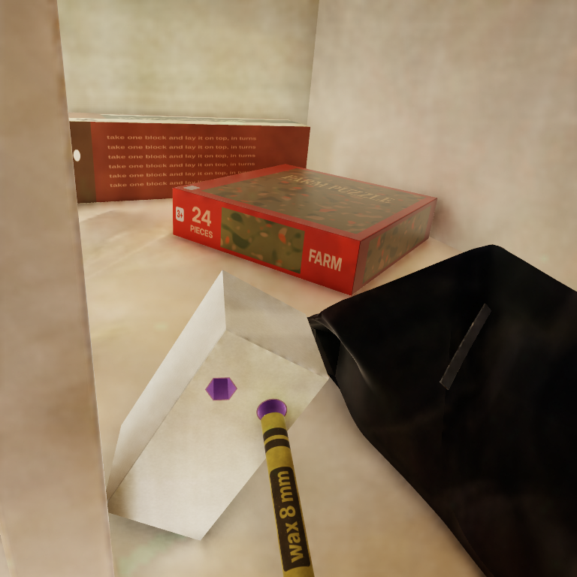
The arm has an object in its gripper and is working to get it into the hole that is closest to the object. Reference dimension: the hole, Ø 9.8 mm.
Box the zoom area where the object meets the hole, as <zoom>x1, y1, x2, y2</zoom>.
<zoom>220, 380, 340, 500</zoom>
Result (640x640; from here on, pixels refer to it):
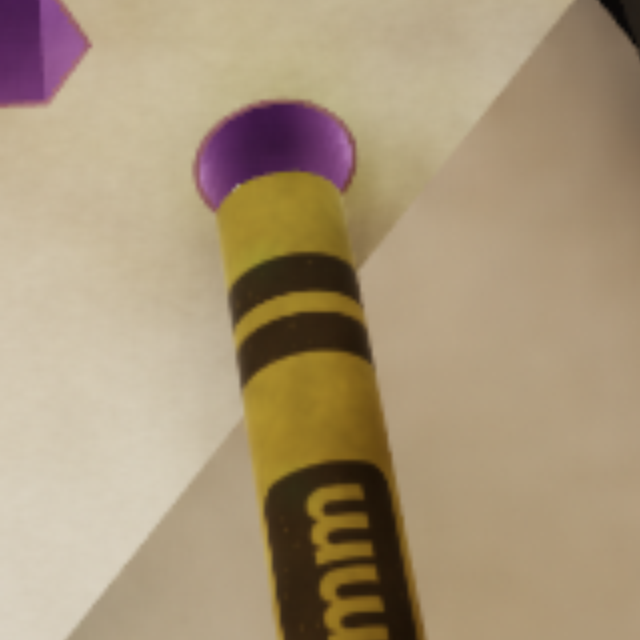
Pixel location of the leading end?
(279, 205)
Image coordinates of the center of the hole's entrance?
(275, 164)
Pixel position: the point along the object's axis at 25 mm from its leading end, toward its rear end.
(342, 585)
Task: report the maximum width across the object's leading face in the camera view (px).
129 px
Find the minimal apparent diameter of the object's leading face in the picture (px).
73 px
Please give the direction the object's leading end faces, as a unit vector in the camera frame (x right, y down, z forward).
[-0.17, -0.65, 0.74]
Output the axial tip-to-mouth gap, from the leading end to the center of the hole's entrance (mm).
4 mm
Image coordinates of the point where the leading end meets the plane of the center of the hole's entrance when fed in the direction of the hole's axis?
(272, 165)
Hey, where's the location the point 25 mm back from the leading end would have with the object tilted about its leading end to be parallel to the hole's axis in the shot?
(331, 513)
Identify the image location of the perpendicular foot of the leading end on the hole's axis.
(282, 205)
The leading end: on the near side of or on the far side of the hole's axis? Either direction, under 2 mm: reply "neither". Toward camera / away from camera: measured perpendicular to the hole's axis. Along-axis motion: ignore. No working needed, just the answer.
neither
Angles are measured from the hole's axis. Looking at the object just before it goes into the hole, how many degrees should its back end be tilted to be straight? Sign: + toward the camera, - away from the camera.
+15°
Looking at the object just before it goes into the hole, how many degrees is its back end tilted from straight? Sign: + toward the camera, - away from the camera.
-15°
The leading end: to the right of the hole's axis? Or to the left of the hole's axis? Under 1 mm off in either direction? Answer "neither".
neither
